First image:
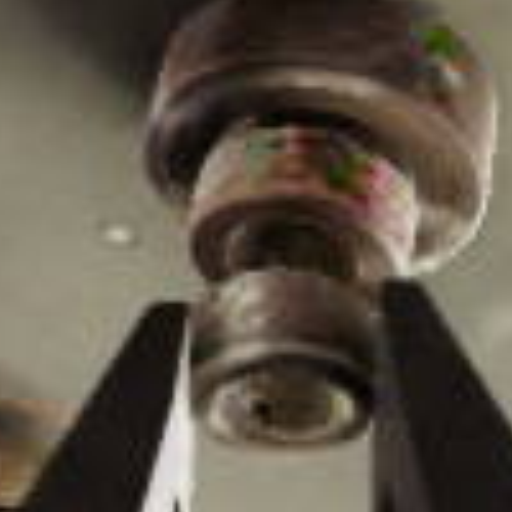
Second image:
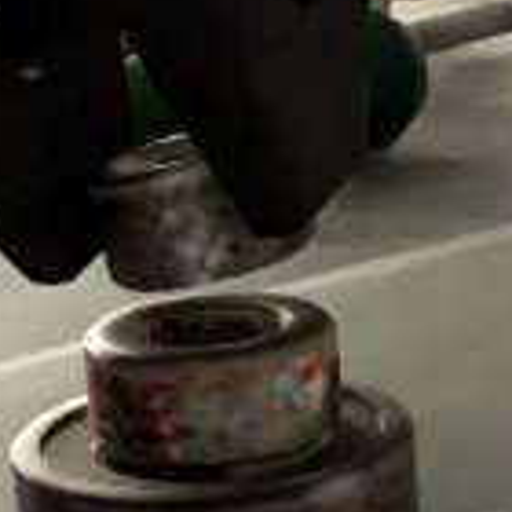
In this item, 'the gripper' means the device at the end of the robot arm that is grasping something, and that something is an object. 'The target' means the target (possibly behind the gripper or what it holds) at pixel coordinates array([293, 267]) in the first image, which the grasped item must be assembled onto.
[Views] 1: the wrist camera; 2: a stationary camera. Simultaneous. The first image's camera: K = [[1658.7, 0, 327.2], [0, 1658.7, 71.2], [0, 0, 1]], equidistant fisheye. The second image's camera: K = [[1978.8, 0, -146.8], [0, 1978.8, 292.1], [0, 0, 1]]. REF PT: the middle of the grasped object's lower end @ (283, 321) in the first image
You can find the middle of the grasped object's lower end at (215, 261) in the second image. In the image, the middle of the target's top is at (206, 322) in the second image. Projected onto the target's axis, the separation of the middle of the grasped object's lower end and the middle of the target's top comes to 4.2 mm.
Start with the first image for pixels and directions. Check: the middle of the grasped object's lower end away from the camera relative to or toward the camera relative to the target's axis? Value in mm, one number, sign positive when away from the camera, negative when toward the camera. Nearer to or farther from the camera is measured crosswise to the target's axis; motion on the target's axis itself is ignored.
1.9
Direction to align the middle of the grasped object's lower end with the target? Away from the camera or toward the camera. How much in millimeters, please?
1.9 mm toward
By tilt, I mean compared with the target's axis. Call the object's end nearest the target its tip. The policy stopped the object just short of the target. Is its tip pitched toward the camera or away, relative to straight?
Its tip is pitched away from the camera.
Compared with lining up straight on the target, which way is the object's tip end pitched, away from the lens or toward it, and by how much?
Away from the lens, 3.4°
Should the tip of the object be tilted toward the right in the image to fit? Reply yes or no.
yes
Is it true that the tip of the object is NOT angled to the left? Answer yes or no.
no
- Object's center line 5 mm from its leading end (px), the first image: (282, 371)
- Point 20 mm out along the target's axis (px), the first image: (248, 476)
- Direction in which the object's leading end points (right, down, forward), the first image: [0.00, -0.72, 0.70]
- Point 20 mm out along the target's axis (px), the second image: (183, 59)
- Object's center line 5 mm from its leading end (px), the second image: (198, 198)
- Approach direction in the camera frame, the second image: [0.13, 0.96, 0.24]
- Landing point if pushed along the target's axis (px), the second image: (219, 315)
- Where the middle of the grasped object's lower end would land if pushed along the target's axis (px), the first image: (292, 280)
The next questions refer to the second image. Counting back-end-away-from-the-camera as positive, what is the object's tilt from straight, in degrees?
2.4 degrees
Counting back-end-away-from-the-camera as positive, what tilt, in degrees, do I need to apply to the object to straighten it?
-2.4 degrees
